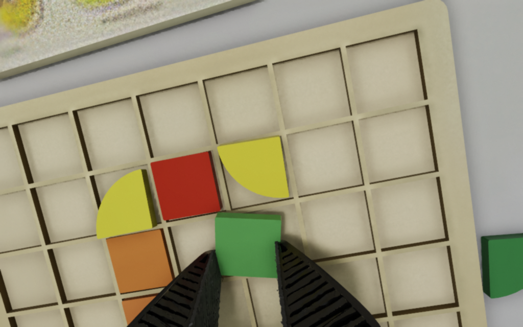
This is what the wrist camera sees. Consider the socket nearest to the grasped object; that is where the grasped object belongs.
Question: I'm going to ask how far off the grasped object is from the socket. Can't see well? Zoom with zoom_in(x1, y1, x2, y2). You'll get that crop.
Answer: zoom_in(150, 117, 360, 327)
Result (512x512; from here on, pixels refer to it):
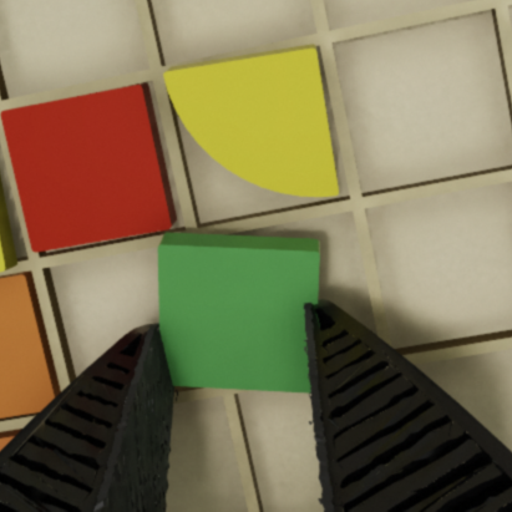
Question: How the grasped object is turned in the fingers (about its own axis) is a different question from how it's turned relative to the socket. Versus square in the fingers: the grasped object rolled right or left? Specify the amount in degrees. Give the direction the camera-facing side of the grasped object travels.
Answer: 12.0° right
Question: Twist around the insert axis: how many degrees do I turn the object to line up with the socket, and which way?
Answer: 13.5°, counterclockwise
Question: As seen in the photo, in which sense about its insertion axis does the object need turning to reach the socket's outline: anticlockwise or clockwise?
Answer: anticlockwise
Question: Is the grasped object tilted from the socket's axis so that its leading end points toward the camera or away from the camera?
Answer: toward
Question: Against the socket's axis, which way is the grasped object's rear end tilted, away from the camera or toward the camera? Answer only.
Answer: away
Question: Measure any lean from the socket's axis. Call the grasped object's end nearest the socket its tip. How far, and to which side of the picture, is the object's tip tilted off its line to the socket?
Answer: 3.4° to the left
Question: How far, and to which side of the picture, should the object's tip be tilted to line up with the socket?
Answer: 3.4° to the right
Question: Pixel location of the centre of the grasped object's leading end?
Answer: (240, 305)
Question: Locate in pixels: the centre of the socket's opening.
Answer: (290, 298)
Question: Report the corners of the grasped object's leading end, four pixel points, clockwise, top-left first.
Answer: (163, 232), (319, 238), (314, 376), (166, 368)
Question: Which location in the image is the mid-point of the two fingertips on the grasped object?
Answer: (238, 322)
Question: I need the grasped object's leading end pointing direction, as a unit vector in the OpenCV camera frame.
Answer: [0.06, -0.26, 0.96]
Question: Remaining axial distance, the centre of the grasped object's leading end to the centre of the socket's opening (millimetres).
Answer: 6.3 mm
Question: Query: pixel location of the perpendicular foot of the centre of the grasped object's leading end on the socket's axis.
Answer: (288, 312)
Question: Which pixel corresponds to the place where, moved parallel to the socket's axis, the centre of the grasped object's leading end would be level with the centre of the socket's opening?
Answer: (244, 292)
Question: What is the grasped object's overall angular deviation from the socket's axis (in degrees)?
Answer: 8.8
